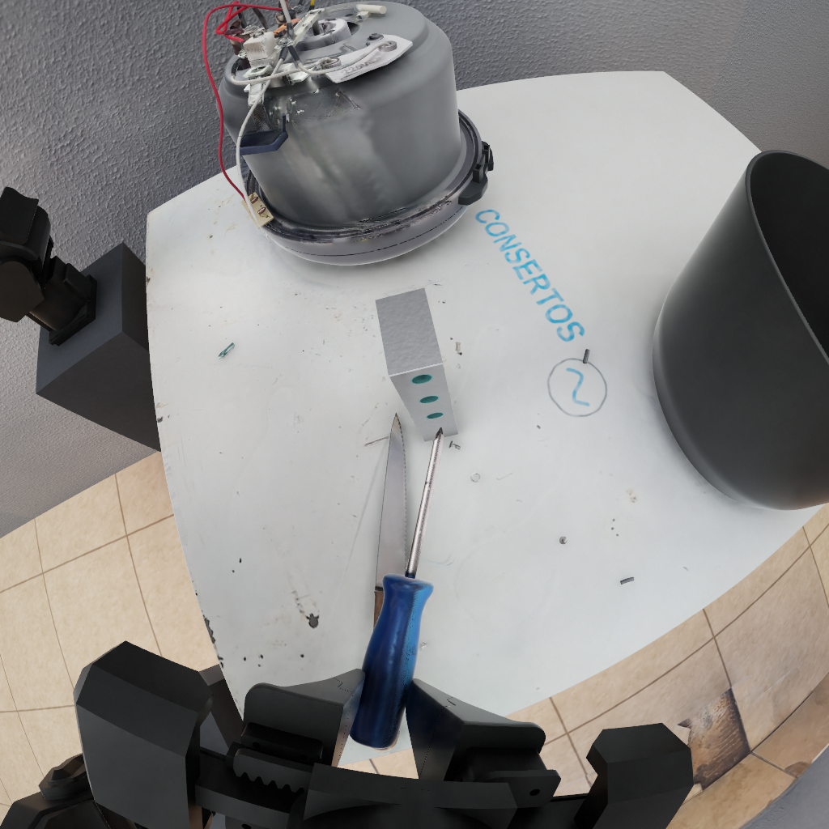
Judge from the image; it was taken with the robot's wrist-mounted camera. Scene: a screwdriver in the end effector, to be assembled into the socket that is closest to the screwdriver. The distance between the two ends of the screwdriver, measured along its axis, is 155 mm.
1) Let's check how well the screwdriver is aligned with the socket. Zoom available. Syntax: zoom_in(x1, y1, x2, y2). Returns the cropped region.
zoom_in(380, 360, 500, 480)
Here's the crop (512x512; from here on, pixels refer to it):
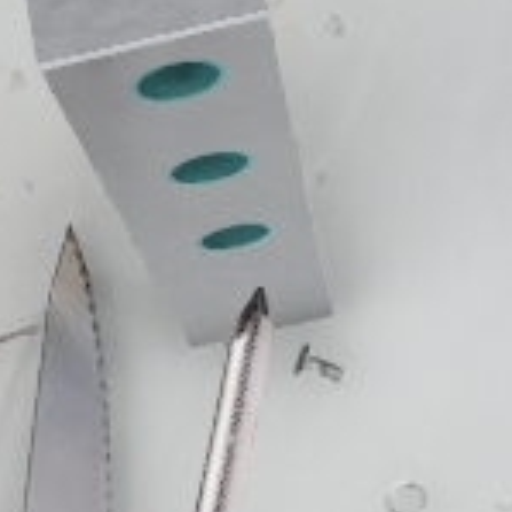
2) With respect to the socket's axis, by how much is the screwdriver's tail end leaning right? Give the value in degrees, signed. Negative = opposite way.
-23
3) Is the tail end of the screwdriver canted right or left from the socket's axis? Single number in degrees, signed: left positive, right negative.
23
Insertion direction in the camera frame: [-0.18, -0.93, 0.33]
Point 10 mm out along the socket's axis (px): [227, 251]
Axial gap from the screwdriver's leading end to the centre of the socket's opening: 14.8 mm
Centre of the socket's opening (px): [210, 168]
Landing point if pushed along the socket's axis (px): [234, 164]
